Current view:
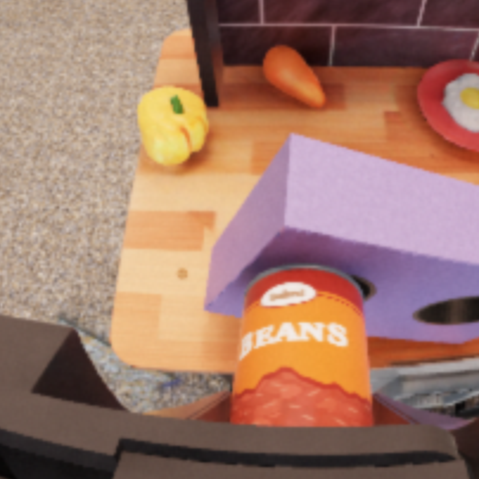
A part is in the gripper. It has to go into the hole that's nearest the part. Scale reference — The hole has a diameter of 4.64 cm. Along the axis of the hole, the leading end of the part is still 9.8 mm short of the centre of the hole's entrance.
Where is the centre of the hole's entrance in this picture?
[313, 291]
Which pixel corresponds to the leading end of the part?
[303, 302]
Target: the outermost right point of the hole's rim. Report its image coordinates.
[370, 292]
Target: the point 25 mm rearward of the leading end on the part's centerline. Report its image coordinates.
[302, 358]
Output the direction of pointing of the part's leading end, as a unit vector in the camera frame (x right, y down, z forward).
[0.04, -0.50, 0.86]
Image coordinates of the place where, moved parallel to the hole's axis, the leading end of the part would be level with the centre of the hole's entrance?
[304, 278]
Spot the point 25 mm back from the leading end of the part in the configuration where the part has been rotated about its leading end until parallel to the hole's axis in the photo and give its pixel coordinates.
[300, 367]
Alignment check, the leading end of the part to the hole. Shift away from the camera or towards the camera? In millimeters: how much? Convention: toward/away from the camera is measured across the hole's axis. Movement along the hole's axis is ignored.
Can't tell exactly from this view: probably between 9.0 mm away and 23.0 mm away. A closer look or another angle would help.
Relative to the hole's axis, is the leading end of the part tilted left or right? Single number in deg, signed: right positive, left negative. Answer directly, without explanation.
-2
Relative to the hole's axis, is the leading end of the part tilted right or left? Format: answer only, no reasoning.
Left
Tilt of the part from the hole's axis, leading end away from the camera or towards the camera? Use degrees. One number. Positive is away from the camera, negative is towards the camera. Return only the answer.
+23
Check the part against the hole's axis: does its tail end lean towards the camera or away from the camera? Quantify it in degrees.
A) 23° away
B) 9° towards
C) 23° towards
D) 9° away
C
